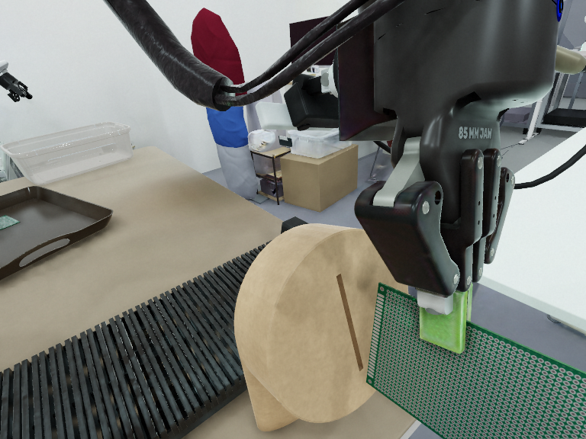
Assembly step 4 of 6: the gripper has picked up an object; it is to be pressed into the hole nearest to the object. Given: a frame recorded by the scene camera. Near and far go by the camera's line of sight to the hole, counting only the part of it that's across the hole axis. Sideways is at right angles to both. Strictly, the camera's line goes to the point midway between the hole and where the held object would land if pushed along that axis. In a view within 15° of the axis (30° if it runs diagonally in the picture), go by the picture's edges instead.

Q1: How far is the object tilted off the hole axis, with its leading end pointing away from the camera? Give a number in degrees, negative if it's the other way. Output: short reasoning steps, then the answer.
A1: If it were straight, the object would be seen about 54° from end-on
It's seen about 65° from end-on
Its tail end leans 65 - 54 = 11° away from the camera, so its leading end points towards the camera
=> -11
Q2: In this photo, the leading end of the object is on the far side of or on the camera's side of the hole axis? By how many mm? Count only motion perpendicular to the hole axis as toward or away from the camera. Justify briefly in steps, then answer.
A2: Leading end at (372, 334), hole at (350, 324)
Gap along the axis ≈ 19.7 mm
Pushed straight in, it lands at (351, 324)
Its miss has a component of 1.3 px away from the camera
Scale that way ≈ 0.91 px/mm
Offset = 1.3 / 0.91 = 1.4 mm
=> far side, 1.4 mm
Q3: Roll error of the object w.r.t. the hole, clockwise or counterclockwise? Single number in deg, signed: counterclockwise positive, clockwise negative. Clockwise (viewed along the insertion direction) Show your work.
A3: Across its leading end, its midline runs from (366, 381) to (379, 282)
Matched to the hole, that would run from (373, 374) to (371, 287)
So it's rolled about 13° clockwise
=> -13
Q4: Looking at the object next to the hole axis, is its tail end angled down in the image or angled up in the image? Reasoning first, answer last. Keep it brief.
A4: Leading end at (372, 334)
50 mm back along its center line: (445, 377)
If it were straight, that would be at (442, 368)
The difference has a component of 7.3 px down in the image
At about 1.83 px/mm, that's 7.3 / 1.83 = 4.0 mm
Its tail end leans asin(4.0 / 50) = 5° that way, so its leading end points up in the image
=> down
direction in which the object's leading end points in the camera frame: [-0.66, -0.23, 0.71]
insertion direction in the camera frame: [-0.57, -0.07, 0.82]
